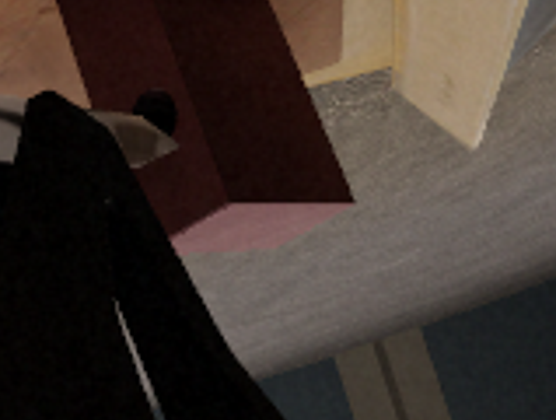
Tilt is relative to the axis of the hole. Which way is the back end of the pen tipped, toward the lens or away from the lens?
Toward the lens
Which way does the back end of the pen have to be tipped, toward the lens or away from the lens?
Away from the lens
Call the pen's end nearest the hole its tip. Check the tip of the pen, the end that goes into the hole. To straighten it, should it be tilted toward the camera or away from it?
Toward the camera
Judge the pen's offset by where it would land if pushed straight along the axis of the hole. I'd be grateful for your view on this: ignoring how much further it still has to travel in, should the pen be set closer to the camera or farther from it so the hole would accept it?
farther
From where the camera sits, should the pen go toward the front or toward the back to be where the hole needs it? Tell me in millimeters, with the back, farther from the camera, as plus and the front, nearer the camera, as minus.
+7.8 mm
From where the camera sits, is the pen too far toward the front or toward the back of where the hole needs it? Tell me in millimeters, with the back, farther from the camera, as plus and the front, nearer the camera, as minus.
-7.8 mm
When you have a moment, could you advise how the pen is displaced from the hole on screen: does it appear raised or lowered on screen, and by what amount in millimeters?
Lowered, 4.2 mm
